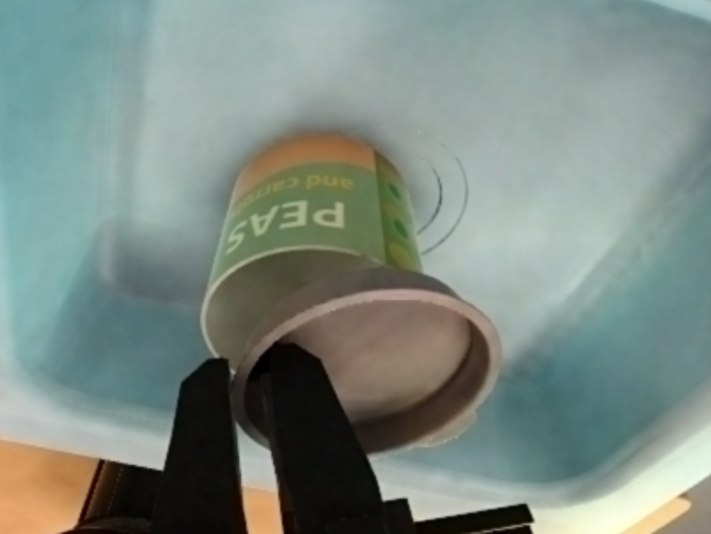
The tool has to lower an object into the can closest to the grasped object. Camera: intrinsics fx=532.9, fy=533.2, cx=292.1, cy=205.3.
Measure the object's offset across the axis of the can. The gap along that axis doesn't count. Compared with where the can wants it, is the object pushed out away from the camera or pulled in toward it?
Pulled in
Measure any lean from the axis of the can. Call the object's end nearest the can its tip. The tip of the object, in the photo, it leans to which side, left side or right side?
left
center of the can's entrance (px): [315, 332]
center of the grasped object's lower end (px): [358, 354]
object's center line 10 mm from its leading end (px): [367, 387]
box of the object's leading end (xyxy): [243, 267, 470, 421]
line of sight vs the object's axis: 53 deg
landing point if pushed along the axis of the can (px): [357, 330]
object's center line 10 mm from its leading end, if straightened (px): [359, 387]
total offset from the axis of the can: 12 mm
